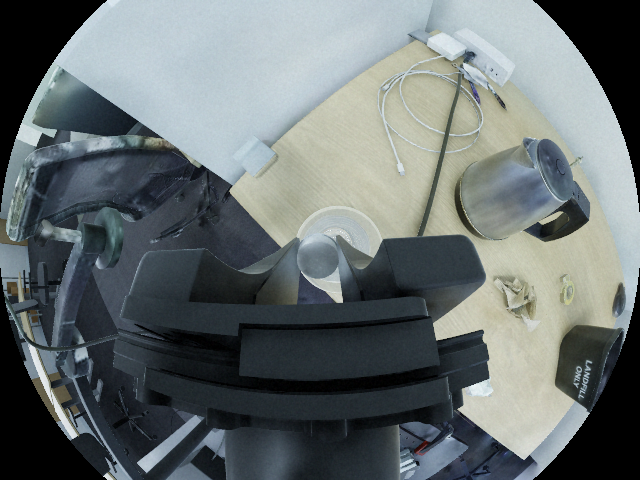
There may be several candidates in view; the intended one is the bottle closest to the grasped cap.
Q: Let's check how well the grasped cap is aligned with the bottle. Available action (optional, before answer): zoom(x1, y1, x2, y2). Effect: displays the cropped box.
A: zoom(260, 210, 360, 310)
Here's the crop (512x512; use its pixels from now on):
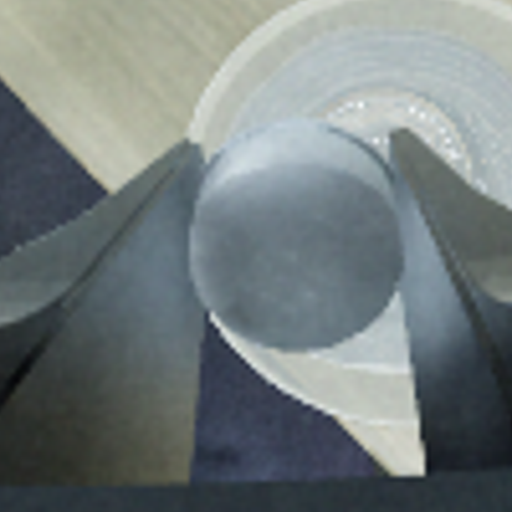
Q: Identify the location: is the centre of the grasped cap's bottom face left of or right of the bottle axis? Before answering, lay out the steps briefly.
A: Bottom at (297, 221), bottle at (380, 178)
Gap along the axis ≈ 8.4 mm
Pushed straight on, it lands at (305, 223)
Its miss has a component of 75.1 px left
Scale that way ≈ 7.23 px/mm
Offset = 75.1 / 7.23 = 10.4 mm
So: left
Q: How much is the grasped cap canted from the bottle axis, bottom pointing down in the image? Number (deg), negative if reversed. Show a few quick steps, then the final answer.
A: Bottom at (297, 221)
10 mm back along its center line: (295, 254)
If it were straight, that would be at (288, 219)
The difference has a component of 35.1 px down in the image
At about 8.16 px/mm, that's 35.1 / 8.16 = 4.3 mm
Its tail end leans asin(4.3 / 10) = 25° that way, so its bottom points up in the image
So: -25
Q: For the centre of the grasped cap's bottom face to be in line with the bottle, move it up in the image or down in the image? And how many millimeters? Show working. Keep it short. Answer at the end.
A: Bottom at (297, 221), bottle at (380, 178)
Gap along the axis ≈ 8.4 mm
Pushed straight on, it lands at (305, 223)
Its miss has a component of 44.8 px down in the image
Scale that way ≈ 7.24 px/mm
Offset = 44.8 / 7.24 = 6.2 mm
So: 6.2 mm up
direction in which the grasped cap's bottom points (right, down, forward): [0.02, -0.35, 0.94]
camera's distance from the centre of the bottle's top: 15.6 cm
